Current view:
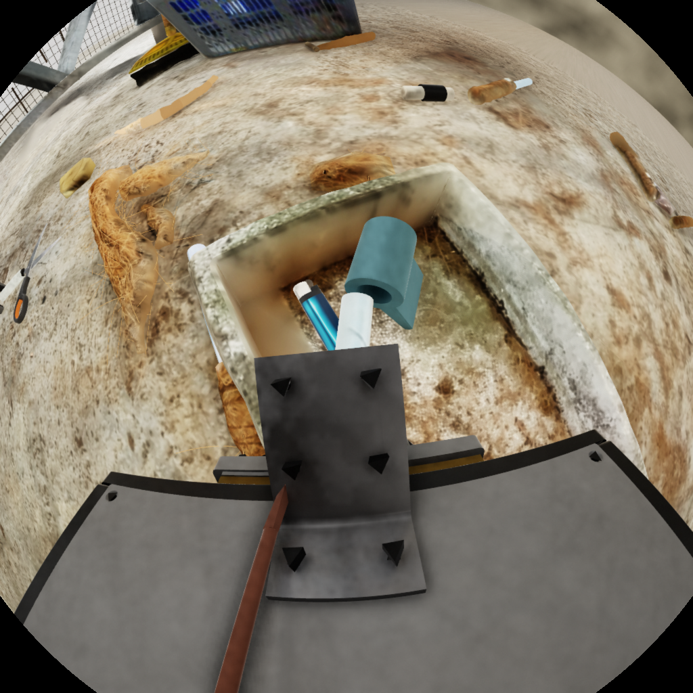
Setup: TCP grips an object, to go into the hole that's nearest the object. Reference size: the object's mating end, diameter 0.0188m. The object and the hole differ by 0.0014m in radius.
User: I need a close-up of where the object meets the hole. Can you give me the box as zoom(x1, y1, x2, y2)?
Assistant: zoom(280, 240, 400, 360)
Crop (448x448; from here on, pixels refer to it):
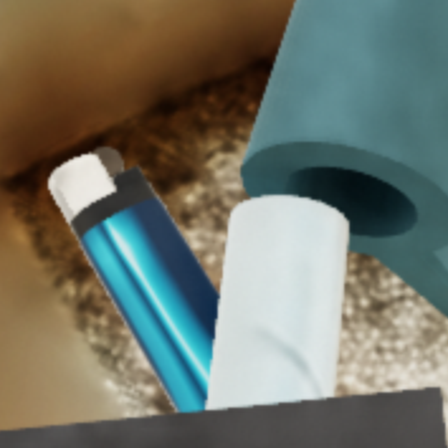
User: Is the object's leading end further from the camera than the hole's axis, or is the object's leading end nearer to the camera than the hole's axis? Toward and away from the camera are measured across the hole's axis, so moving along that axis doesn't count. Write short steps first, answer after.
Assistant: Leading end at (289, 220), hole at (350, 203)
Gap along the axis ≈ 4.0 mm
Pushed straight in, it lands at (296, 199)
Its miss has a component of 10.6 px further from the camera
Scale that way ≈ 2.81 px/mm
Offset = 10.6 / 2.81 = 3.8 mm
Answer: further
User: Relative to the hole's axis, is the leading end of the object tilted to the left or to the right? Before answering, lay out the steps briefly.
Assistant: Leading end at (289, 220)
20 mm back along its center line: (277, 339)
If it were straight, that would be at (256, 335)
The difference has a component of 22.0 px to the right
At about 6.56 px/mm, that's 22.0 / 6.56 = 3.4 mm
Its back end leans asin(3.4 / 20) = 10° that way, so its leading end points to the left
Answer: left
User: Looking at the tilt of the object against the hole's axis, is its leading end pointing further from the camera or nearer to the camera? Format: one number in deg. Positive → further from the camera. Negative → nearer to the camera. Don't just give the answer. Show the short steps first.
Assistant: Leading end at (289, 220)
20 mm back along its center line: (277, 339)
If it were straight, that would be at (256, 335)
The difference has a component of 0.2 px further from the camera
At about 2.13 px/mm, that's 0.2 / 2.13 = 0.1 mm
Its back end leans asin(0.1 / 20) = 0° that way
Answer: 0
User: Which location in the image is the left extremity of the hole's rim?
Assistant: (282, 184)
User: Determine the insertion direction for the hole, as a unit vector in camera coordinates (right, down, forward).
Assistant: [0.27, -0.92, 0.27]
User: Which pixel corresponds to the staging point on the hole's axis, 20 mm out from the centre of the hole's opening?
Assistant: (318, 318)
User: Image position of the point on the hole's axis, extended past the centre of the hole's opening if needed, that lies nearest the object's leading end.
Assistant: (343, 225)
